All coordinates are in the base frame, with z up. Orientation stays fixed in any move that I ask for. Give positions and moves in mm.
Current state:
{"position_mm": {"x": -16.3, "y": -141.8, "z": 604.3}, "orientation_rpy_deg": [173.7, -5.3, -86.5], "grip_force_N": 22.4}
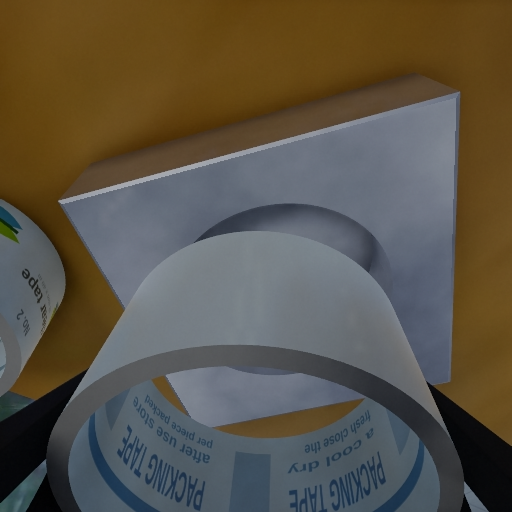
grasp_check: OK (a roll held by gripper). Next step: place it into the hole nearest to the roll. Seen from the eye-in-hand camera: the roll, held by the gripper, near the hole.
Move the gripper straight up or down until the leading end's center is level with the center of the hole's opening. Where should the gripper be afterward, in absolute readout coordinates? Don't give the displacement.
{"x": -16.3, "y": -141.8, "z": 567.7}
